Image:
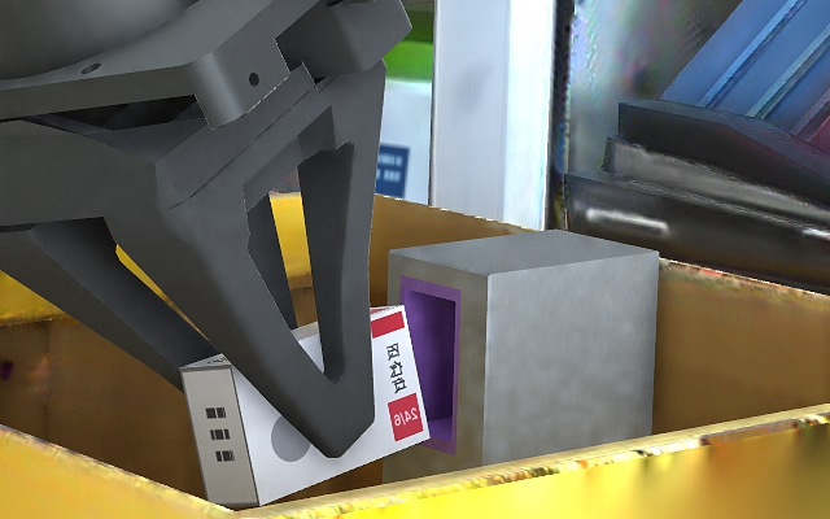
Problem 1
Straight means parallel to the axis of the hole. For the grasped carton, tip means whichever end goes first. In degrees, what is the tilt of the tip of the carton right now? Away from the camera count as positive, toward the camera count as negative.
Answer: +8°
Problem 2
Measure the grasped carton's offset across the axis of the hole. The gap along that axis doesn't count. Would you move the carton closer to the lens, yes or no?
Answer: No
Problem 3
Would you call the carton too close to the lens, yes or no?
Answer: Yes
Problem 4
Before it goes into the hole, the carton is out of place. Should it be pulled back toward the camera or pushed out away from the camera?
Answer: Pushed out
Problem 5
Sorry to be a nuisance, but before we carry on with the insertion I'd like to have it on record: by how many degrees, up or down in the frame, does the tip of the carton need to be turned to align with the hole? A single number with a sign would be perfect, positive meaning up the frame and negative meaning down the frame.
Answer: -8°
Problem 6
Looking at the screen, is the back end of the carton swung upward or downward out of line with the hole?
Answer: downward
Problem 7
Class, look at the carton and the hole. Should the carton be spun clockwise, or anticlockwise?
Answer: clockwise
